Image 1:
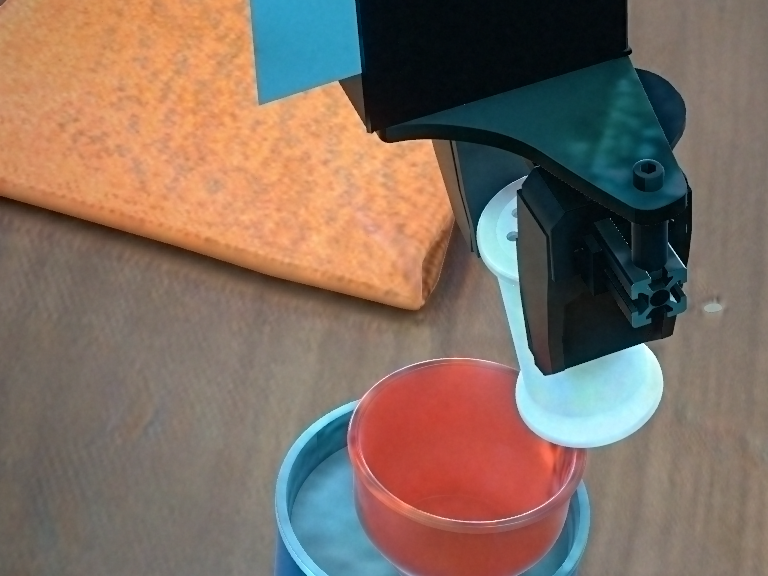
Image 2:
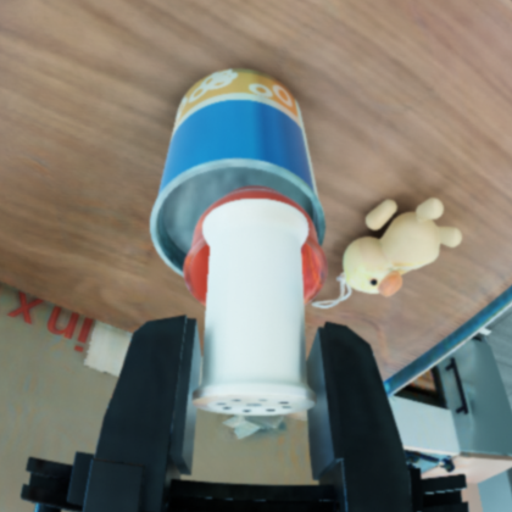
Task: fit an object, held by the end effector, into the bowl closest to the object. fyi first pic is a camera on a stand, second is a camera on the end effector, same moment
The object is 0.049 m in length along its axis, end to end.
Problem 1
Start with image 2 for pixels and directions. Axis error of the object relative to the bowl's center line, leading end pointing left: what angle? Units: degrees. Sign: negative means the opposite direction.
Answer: -1.4
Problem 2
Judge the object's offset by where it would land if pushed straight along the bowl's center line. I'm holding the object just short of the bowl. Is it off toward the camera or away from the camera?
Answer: It's off toward the camera.
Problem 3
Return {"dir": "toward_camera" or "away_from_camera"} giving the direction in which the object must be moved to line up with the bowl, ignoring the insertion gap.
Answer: {"dir": "away_from_camera"}
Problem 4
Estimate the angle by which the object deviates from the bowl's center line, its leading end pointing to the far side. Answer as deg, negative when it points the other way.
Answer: -15.9
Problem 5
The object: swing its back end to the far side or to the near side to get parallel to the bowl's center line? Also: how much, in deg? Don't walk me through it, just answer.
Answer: near side, 15.9 deg
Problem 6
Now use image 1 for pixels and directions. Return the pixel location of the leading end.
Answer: (589, 390)
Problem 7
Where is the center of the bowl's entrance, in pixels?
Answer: (467, 439)
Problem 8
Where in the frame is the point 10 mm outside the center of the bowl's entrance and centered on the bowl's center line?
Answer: (472, 403)
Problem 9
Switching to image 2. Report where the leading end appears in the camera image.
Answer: (255, 228)
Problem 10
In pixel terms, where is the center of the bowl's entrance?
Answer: (255, 277)
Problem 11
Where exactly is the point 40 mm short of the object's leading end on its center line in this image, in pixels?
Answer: (254, 370)
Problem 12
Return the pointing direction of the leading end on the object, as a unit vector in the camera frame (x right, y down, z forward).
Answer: [0.04, -0.82, 0.56]
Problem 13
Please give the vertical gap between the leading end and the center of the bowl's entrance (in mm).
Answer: 5 mm
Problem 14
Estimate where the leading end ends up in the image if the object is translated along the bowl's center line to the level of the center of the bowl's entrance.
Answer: (255, 216)
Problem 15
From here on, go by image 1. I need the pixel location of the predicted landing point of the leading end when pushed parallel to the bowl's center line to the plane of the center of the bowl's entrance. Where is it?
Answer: (586, 407)
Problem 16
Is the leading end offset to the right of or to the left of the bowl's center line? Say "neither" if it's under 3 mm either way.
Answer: right
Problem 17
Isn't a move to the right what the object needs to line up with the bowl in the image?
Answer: No
